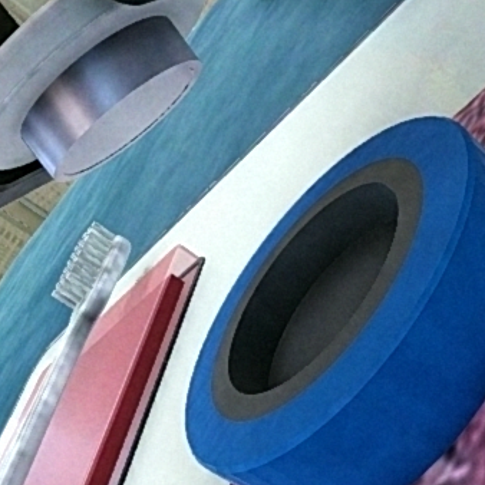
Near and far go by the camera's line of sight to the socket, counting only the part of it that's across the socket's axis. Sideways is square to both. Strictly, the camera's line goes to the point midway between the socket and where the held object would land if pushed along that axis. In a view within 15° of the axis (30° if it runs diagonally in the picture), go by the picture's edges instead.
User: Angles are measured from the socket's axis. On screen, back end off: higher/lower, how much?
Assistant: Higher, 16°
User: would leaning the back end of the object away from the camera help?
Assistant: no
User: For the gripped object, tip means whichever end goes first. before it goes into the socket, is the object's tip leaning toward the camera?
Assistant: yes
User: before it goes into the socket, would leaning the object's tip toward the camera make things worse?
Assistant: yes
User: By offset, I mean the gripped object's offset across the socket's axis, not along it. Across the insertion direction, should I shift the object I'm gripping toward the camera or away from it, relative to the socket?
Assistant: I should shift it away from the camera.
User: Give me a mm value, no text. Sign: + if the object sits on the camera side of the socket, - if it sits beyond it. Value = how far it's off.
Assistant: 2
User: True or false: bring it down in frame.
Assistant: True
